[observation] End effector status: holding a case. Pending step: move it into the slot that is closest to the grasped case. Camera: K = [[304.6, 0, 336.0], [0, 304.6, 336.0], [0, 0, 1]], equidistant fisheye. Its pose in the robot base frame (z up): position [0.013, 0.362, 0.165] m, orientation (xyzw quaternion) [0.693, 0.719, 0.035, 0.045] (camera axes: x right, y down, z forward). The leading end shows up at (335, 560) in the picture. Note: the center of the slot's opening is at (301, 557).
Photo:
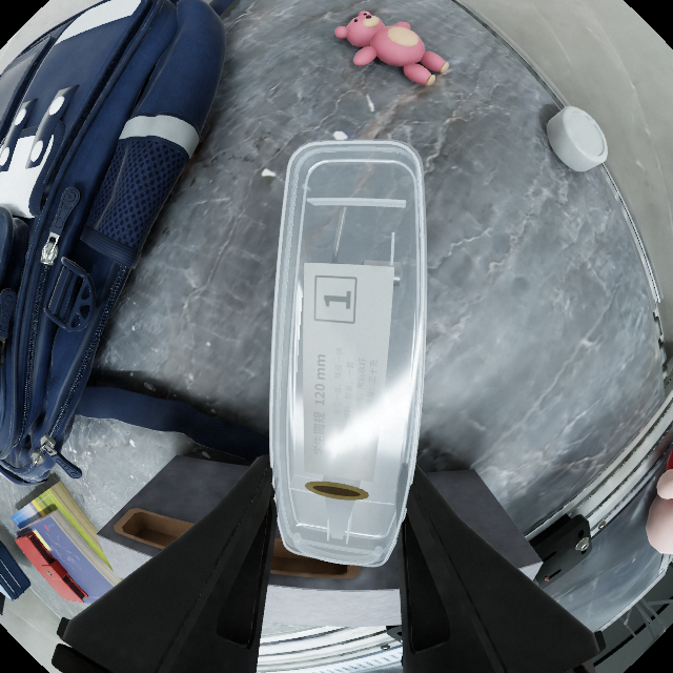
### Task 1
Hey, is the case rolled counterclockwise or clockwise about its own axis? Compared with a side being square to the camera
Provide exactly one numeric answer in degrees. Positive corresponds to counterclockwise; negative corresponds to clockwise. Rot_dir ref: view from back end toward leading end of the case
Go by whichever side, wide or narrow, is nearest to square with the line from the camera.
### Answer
-8

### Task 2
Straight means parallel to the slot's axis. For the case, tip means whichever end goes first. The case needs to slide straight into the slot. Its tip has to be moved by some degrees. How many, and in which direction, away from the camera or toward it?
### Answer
9 degrees, toward the camera.

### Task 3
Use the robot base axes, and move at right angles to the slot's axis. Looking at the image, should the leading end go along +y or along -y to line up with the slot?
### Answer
-y

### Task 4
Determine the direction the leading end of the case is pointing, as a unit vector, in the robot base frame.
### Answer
[0.99, 0.00, -0.16]

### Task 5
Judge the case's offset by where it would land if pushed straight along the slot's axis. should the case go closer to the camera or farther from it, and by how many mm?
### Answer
farther from the camera, 2 mm

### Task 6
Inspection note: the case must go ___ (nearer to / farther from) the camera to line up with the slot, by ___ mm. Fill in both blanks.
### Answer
Farther from, 2 mm

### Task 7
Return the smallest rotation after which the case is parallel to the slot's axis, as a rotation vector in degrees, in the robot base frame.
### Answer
[0, -9, 0]

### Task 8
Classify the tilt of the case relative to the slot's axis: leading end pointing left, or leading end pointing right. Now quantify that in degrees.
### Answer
0 degrees

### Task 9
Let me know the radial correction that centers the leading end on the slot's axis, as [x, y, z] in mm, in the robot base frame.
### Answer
[0.0, -14.3, -0.9]

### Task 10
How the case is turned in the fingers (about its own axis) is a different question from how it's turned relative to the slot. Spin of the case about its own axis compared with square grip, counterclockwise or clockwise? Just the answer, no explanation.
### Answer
clockwise

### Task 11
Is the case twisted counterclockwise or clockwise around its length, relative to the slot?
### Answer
clockwise

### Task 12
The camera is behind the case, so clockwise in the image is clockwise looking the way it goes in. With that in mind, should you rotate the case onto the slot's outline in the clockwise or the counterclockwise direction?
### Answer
Rotate it in the counterclockwise direction.

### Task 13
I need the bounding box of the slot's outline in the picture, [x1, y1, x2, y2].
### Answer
[250, 538, 349, 575]

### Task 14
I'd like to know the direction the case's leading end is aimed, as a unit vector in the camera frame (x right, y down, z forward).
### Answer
[-0.04, 0.96, 0.27]

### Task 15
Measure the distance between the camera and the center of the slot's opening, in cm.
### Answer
13.9 cm

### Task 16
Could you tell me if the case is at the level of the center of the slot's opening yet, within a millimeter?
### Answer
yes

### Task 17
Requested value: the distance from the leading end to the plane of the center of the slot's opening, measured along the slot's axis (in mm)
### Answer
0

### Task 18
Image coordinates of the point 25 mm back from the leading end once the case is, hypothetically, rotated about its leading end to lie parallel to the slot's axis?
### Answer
(338, 518)

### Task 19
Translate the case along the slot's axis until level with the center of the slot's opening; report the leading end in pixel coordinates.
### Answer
(335, 561)
